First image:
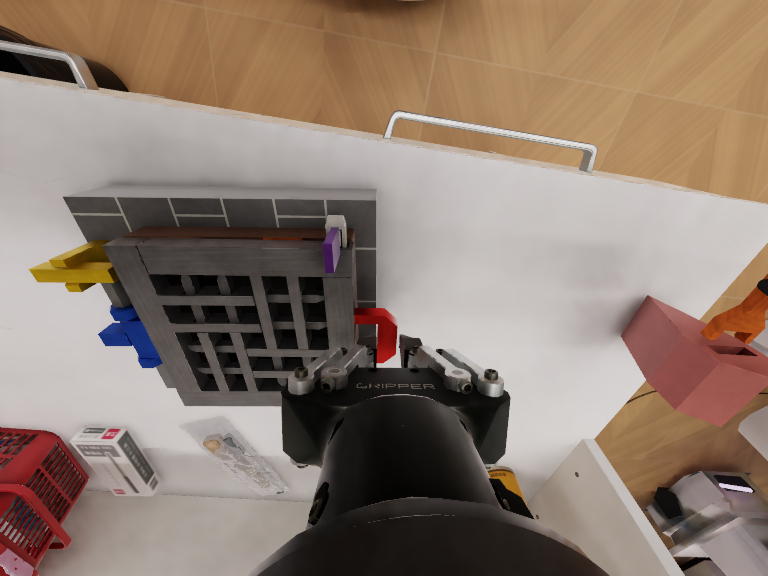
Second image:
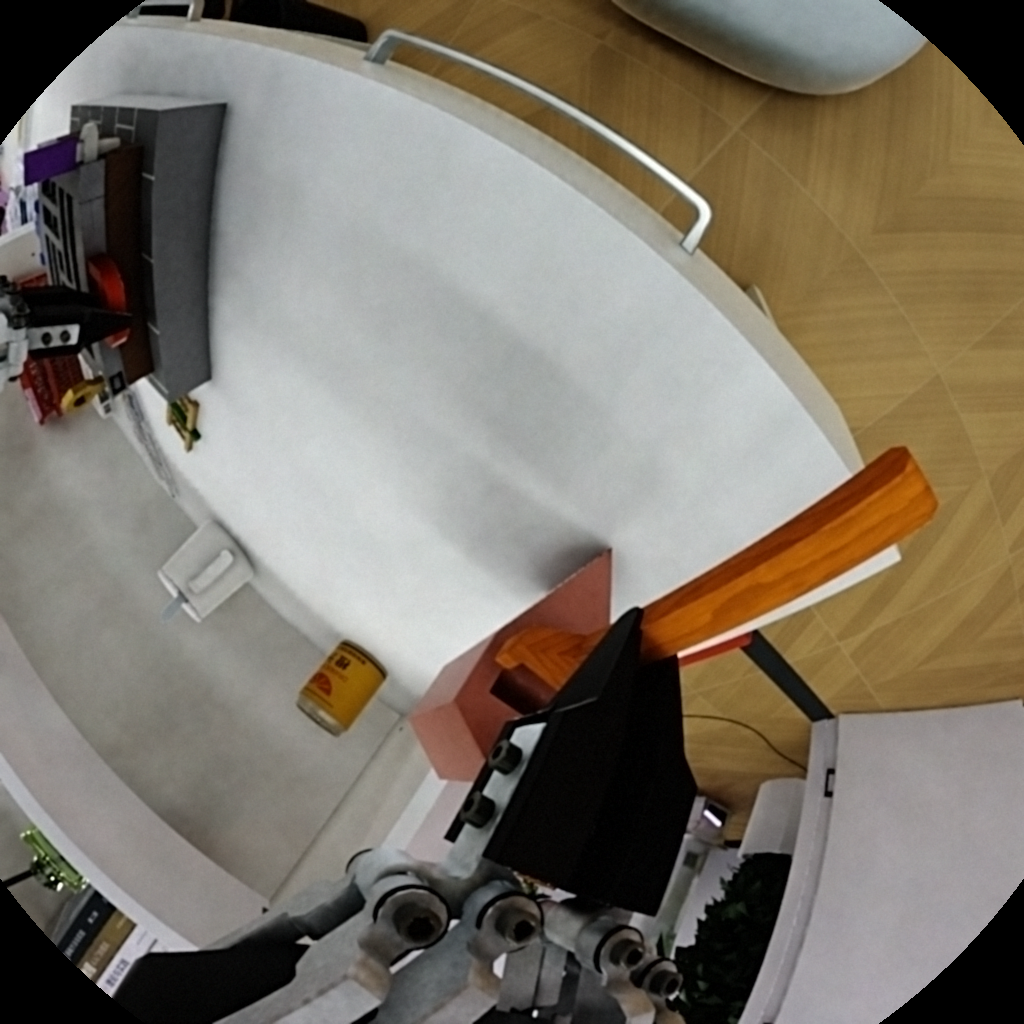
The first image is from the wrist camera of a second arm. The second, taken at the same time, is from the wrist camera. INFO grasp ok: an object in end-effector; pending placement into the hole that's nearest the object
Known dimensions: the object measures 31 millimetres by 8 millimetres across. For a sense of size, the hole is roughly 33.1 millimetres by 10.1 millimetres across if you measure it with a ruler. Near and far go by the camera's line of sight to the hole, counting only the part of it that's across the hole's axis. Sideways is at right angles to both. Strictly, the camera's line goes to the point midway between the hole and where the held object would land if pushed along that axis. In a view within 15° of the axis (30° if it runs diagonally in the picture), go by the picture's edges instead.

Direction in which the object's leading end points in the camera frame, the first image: [-0.09, 0.85, 0.52]
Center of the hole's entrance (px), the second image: (537, 707)
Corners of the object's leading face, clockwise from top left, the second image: (507, 639), (580, 699), (569, 719), (493, 658)
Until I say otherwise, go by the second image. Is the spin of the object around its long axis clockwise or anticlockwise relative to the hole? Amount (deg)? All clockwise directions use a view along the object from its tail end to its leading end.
Clockwise, 4 deg
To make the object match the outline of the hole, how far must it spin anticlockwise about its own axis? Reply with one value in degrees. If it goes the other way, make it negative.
4
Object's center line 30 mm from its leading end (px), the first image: (753, 306)
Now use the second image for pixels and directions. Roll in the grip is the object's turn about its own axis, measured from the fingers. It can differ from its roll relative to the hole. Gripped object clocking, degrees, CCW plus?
-5°
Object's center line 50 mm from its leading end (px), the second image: (652, 633)
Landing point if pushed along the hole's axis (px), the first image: (717, 345)
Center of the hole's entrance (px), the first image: (731, 350)
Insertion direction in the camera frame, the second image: [-0.45, 0.51, 0.73]
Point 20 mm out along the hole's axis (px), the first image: (750, 330)
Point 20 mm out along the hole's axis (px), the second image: (573, 697)
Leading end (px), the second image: (538, 680)
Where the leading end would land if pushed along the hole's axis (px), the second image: (526, 685)
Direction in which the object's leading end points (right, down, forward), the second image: [-0.45, 0.50, 0.74]
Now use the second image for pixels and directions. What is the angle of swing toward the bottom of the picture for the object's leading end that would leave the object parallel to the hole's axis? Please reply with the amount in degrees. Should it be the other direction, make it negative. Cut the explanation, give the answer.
0
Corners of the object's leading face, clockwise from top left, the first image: (699, 333), (738, 337), (749, 344), (708, 339)
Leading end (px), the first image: (723, 338)
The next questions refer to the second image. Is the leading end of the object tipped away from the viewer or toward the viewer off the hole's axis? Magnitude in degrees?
Away, 1 deg
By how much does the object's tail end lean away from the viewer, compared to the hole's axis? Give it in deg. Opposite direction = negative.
-1
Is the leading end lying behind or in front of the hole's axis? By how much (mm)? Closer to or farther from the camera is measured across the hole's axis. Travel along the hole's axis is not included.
In front, 1.0 mm
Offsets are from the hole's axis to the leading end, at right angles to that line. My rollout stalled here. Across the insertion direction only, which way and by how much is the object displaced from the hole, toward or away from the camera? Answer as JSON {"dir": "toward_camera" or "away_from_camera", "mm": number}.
{"dir": "toward_camera", "mm": 1.0}
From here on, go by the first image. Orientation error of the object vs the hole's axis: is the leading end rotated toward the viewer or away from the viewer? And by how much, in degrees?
Away, 1 deg
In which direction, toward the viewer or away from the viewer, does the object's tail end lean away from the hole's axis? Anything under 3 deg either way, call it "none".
none
